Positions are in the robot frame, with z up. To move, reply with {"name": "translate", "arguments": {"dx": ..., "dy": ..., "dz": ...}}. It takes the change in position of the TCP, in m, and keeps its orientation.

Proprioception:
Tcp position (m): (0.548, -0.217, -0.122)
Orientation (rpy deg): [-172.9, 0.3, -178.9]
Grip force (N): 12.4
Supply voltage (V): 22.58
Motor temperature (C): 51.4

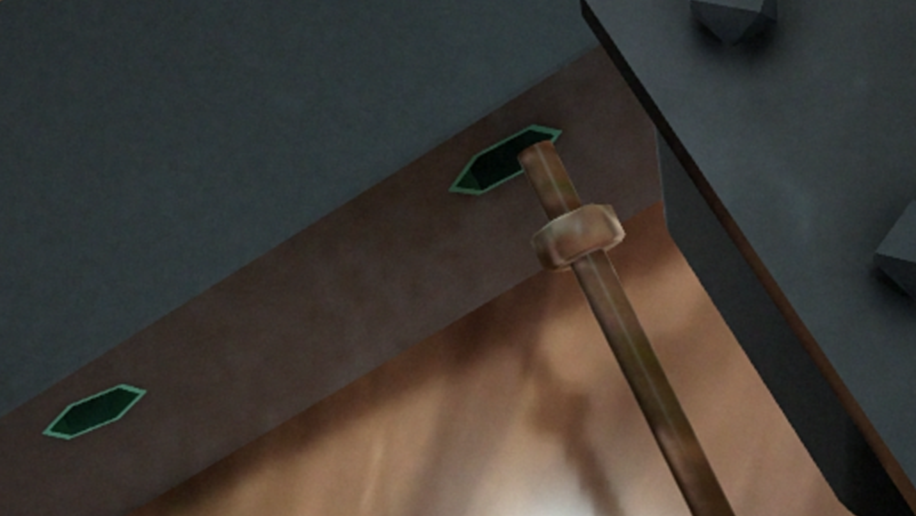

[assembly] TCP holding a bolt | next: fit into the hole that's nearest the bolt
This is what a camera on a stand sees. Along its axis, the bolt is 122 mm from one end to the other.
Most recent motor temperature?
51.4 C

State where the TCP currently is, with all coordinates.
(0.548, -0.217, -0.122)

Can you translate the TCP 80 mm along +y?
{"name": "translate", "arguments": {"dx": 0.000, "dy": 0.080, "dz": 0.000}}
